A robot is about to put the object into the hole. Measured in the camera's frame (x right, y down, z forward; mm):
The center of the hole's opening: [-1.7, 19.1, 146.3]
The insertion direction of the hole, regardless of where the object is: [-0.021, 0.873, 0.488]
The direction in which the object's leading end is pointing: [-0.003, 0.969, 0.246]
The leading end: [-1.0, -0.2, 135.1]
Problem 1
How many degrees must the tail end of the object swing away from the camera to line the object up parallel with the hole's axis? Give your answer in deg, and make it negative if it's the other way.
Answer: -15

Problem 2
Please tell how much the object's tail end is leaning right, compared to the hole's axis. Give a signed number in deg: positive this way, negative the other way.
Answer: -1

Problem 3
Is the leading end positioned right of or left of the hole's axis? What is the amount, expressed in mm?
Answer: 0.2 mm right
